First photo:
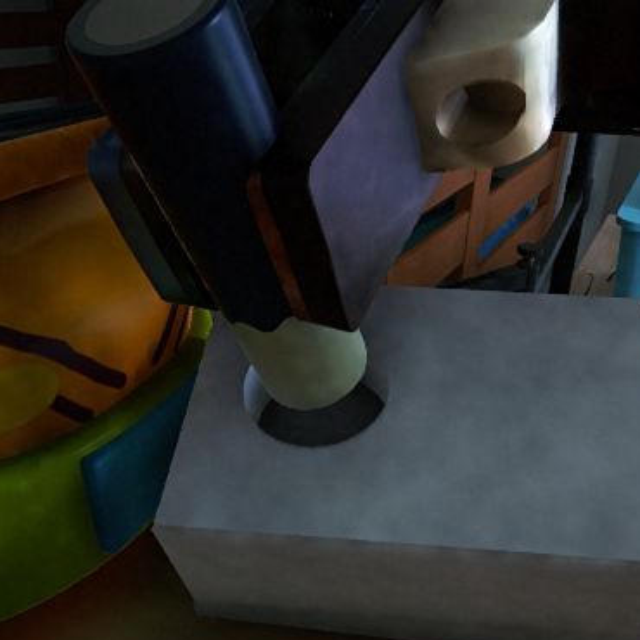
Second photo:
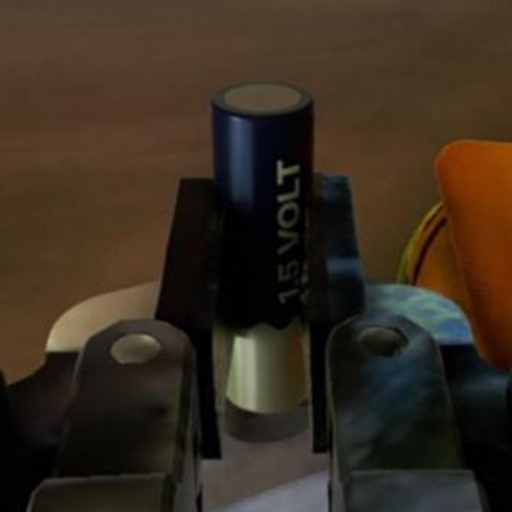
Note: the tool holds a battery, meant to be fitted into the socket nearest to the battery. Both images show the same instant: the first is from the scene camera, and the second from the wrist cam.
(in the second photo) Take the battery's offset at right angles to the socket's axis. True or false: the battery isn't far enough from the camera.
True

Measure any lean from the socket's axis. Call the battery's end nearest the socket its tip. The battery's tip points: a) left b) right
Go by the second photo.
a

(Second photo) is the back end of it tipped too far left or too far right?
right

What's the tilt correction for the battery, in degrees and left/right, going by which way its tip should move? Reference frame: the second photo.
10° right

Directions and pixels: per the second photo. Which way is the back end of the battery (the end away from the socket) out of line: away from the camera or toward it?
Away from the camera

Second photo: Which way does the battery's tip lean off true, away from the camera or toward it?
Toward

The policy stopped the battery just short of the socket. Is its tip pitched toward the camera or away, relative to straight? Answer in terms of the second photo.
Its tip is pitched toward the camera.
